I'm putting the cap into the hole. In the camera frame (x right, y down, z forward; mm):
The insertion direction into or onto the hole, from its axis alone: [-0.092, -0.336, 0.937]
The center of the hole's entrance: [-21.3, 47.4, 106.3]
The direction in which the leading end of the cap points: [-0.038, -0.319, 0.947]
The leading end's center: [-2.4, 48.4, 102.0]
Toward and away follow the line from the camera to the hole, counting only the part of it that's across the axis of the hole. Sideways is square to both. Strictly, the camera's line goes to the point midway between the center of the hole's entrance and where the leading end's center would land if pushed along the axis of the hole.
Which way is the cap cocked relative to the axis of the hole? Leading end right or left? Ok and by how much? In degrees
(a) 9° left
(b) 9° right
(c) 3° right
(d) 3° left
c

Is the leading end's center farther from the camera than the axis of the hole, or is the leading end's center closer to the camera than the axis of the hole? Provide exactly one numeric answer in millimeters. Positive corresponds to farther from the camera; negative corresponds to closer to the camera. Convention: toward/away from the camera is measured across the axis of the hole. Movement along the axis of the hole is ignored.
-1

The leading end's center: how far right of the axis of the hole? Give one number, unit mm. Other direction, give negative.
18

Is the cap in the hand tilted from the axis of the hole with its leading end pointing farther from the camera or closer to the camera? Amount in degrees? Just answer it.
Farther, 1°
